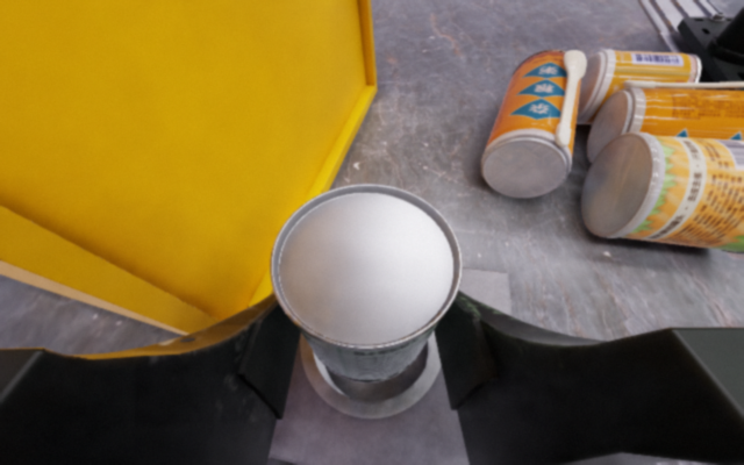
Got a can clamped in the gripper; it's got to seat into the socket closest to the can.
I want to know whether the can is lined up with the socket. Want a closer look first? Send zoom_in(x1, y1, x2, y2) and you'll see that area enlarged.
zoom_in(240, 195, 510, 465)
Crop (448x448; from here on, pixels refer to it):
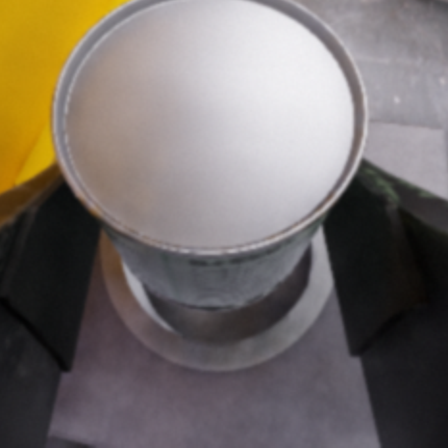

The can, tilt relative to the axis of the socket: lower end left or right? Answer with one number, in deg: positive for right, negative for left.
-5.7

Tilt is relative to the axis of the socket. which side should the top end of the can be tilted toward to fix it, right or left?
left

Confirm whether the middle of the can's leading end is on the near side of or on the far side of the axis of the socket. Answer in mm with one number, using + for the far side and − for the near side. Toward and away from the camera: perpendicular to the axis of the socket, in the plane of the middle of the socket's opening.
+4.4

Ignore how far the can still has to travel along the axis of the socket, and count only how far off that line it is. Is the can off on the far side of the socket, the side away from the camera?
Yes

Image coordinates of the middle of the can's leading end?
[212, 197]

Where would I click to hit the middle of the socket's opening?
[217, 226]

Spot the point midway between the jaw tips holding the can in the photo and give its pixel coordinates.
[211, 134]

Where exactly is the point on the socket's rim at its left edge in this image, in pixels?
[122, 262]

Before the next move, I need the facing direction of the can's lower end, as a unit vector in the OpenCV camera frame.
[-0.01, 0.60, 0.80]

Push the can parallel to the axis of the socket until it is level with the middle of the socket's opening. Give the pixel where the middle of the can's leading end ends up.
[217, 213]
